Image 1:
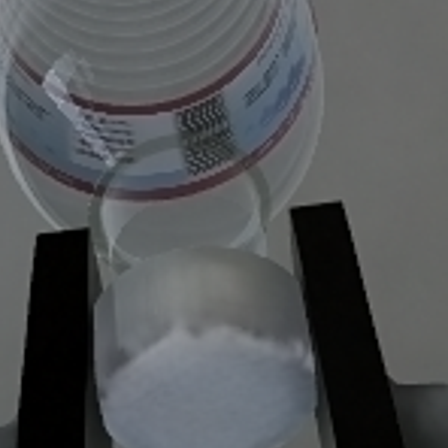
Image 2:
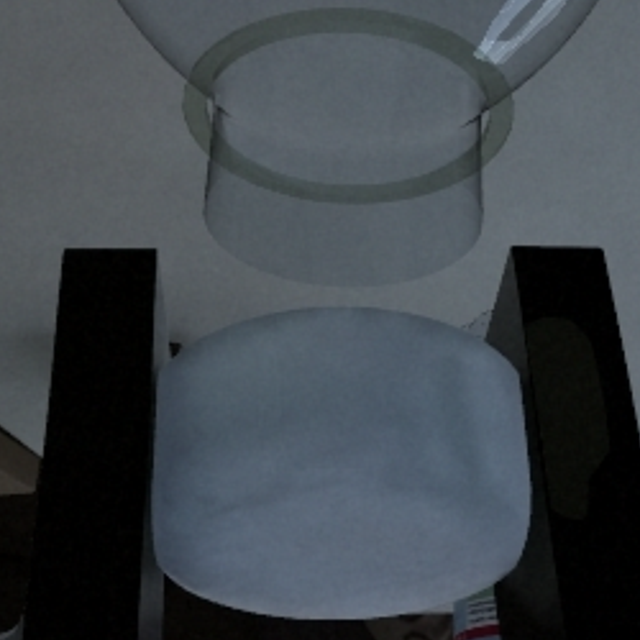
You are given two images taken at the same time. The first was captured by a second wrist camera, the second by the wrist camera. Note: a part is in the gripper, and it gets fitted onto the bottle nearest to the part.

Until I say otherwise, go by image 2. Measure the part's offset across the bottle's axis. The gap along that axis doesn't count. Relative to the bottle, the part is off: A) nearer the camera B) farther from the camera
B
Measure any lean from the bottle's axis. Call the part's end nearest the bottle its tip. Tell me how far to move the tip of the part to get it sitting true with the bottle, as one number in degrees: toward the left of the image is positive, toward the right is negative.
-4°
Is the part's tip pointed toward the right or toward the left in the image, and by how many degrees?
Toward the left, 4°
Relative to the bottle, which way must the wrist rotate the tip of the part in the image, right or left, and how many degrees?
Right, 4 degrees
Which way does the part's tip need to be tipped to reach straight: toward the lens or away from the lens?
Toward the lens, by 7°.
